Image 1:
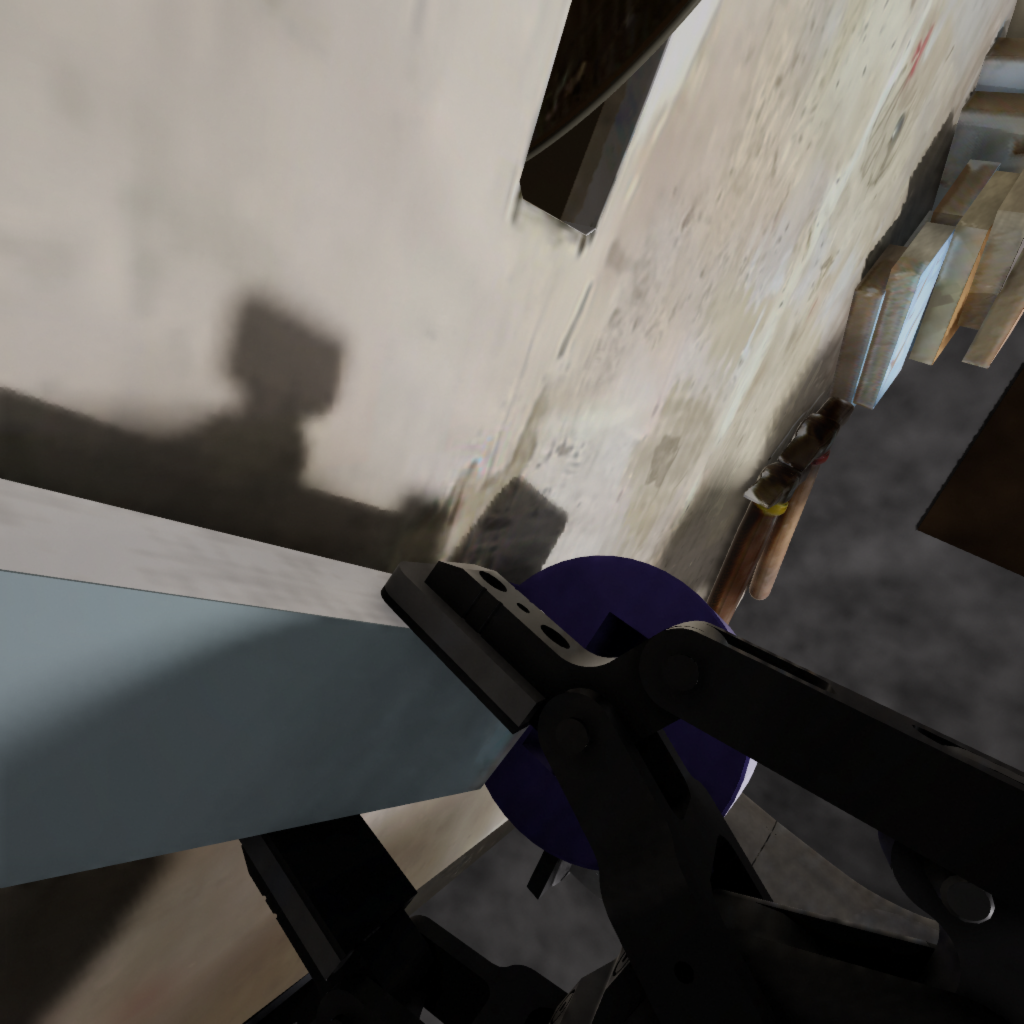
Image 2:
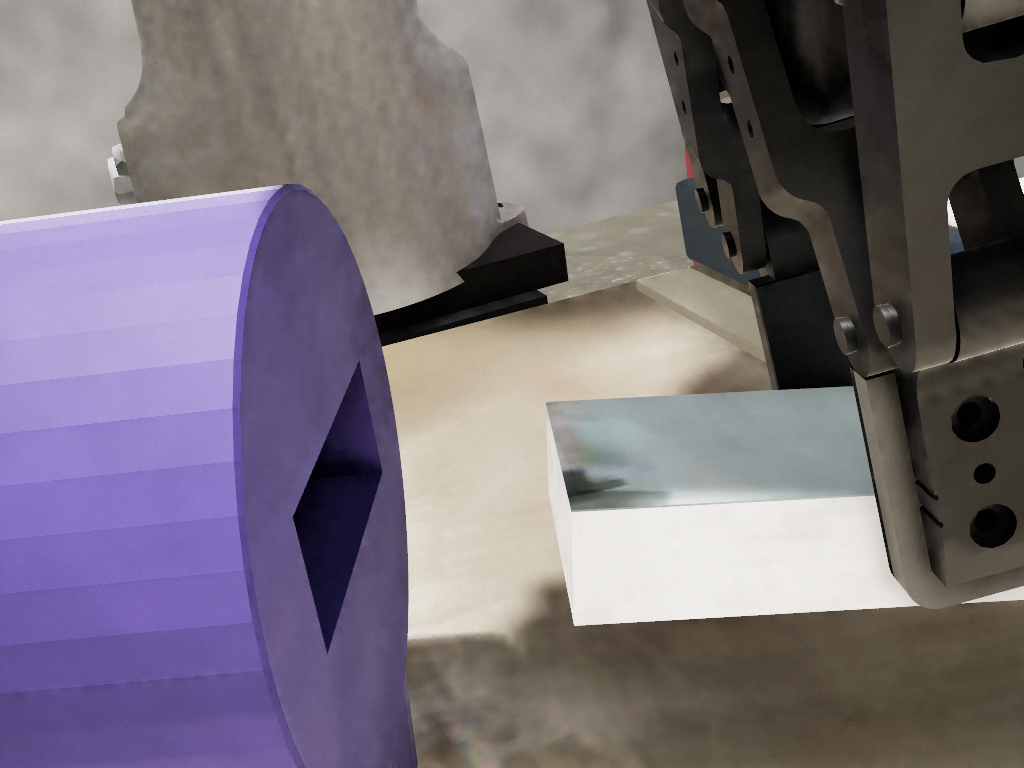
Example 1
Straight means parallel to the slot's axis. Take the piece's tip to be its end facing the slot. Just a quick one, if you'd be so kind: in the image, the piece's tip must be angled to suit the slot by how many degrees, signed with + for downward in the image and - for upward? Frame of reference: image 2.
+3°
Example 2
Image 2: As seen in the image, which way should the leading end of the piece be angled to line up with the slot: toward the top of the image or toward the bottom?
bottom
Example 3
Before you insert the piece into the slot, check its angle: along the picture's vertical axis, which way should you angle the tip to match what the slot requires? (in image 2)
Down
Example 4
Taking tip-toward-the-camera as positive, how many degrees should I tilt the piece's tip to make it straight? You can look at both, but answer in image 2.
-7 degrees
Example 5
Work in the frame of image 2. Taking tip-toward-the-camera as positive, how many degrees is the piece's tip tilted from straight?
7 degrees
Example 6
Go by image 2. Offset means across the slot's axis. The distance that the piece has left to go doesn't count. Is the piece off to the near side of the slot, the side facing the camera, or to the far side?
far
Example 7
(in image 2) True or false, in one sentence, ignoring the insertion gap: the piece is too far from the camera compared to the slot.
True, it is too far from the camera.
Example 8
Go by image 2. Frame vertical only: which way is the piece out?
Toward the bottom
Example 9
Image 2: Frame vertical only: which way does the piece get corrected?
Toward the top
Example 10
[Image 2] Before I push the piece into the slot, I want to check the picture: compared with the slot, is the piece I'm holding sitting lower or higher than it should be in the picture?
lower
